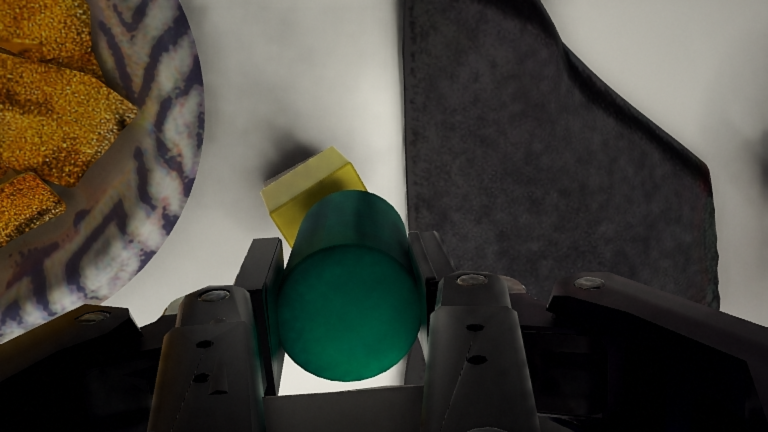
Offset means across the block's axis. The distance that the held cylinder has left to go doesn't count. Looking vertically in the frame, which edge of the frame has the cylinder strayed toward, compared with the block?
The top edge
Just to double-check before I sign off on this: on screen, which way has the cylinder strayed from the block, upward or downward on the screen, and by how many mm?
Upward, 1.7 mm
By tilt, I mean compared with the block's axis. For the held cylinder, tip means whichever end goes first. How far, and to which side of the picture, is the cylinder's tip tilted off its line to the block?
14° to the right
